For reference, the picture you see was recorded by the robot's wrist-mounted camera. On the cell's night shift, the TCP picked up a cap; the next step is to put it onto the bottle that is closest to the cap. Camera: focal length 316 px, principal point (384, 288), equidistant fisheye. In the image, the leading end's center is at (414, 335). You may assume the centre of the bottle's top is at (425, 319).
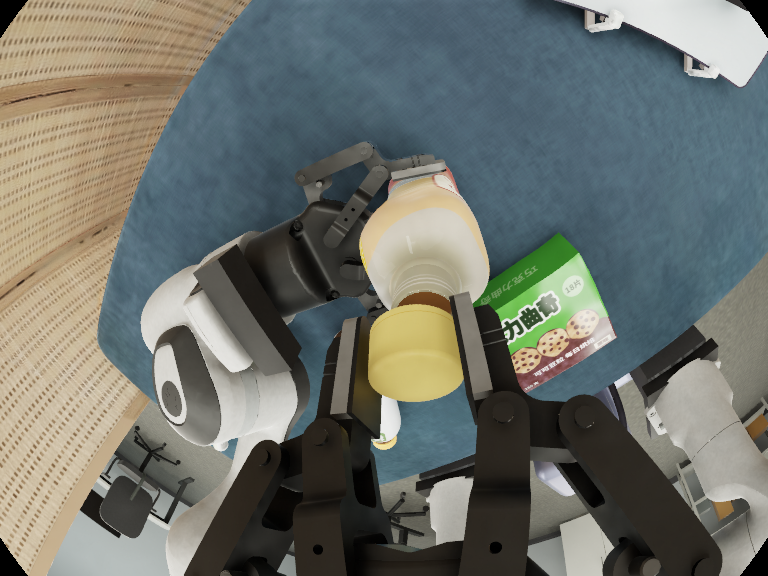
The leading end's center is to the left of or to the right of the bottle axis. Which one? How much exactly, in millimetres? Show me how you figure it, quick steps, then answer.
Leading end at (414, 335), bottle at (425, 319)
Gap along the axis ≈ 7.4 mm
Pushed straight on, it lands at (415, 322)
Its miss has a component of 9.9 px to the left
Scale that way ≈ 2.76 px/mm
Offset = 9.9 / 2.76 = 3.6 mm
Answer: 3.6 mm left
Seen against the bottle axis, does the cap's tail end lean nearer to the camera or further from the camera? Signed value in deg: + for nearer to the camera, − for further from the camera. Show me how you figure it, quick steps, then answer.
If it were straight, the cap would be seen about 38° from end-on
It's seen about 51° from end-on
Its tail end leans 51 - 38 = 13° further from the camera, so its leading end points nearer to the camera
Answer: -13
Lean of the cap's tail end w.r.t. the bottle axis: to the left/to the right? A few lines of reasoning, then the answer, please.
Leading end at (414, 335)
10 mm back along its center line: (415, 358)
If it were straight, that would be at (413, 354)
The difference has a component of 2.4 px to the right
At about 3.1 px/mm, that's 2.4 / 3.1 = 0.8 mm
Its tail end leans asin(0.8 / 10) = 5° that way, so its leading end points to the left
Answer: right
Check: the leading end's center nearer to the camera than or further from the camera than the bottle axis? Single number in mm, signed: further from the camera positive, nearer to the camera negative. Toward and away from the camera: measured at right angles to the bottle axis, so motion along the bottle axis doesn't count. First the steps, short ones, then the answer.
Leading end at (414, 335), bottle at (425, 319)
Gap along the axis ≈ 7.4 mm
Pushed straight on, it lands at (415, 322)
Its miss has a component of 3.5 px further from the camera
Scale that way ≈ 2.23 px/mm
Offset = 3.5 / 2.23 = 1.6 mm
Answer: 1.6
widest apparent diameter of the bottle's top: 71 px
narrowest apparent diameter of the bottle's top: 58 px
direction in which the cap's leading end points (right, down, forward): [0.02, -0.67, 0.74]
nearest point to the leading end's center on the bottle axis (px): (425, 331)
